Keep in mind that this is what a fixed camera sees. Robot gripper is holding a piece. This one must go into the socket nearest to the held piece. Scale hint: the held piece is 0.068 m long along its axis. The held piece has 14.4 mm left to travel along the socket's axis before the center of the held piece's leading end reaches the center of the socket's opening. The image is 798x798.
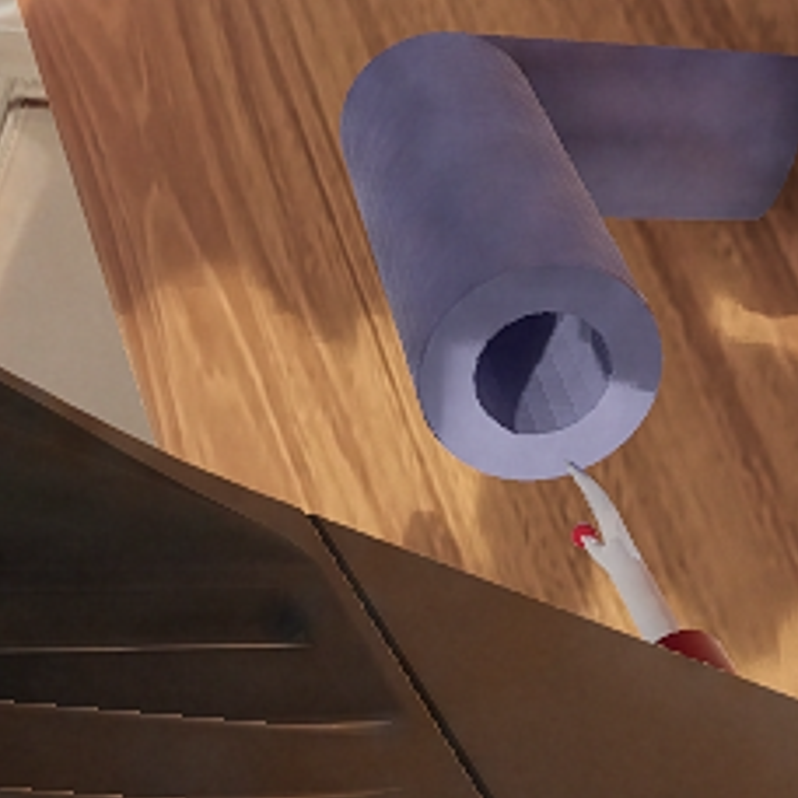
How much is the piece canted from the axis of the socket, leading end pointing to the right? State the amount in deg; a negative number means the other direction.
-3
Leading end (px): [570, 460]
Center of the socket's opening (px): [542, 375]
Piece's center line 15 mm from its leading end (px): [624, 559]
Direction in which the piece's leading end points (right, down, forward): [-0.23, -0.44, 0.87]
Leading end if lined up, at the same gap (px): [580, 466]
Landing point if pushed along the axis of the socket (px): [532, 369]
